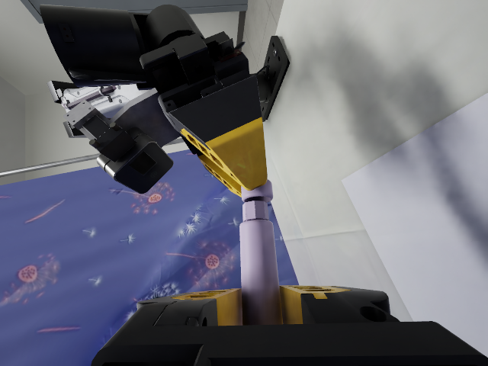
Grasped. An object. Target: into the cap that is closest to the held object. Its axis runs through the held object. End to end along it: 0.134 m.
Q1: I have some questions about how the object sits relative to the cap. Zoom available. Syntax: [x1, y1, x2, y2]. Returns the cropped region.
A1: [190, 170, 310, 290]
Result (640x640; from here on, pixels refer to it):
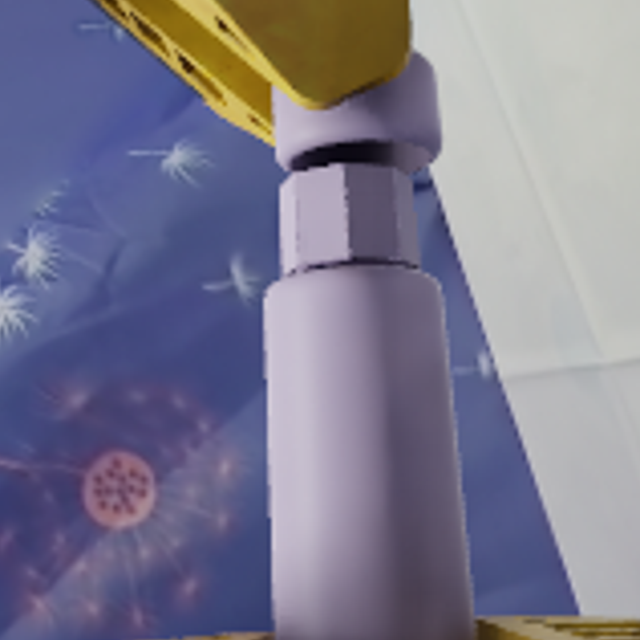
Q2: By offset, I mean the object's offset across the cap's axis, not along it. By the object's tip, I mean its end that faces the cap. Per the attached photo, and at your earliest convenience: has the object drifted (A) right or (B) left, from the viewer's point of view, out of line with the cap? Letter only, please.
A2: B
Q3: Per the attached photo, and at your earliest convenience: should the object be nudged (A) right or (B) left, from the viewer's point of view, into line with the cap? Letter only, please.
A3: A
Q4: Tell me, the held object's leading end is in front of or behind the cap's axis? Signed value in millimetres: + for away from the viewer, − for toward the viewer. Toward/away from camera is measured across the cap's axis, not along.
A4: -0.3
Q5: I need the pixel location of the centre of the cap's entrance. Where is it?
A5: (360, 162)
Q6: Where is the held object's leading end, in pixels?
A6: (345, 184)
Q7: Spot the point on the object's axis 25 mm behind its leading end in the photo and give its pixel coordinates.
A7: (358, 390)
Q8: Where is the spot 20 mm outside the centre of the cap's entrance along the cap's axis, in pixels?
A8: (372, 322)
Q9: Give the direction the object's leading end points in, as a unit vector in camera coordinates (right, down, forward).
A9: [-0.04, -0.92, 0.40]
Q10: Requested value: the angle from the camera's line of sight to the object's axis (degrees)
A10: 73
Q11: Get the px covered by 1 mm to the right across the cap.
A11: 7.8
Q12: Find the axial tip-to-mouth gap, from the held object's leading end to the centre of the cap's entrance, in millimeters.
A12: 2.8
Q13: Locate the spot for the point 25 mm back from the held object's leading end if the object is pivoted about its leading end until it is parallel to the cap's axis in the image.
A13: (359, 390)
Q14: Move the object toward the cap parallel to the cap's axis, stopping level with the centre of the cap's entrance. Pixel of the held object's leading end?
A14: (343, 162)
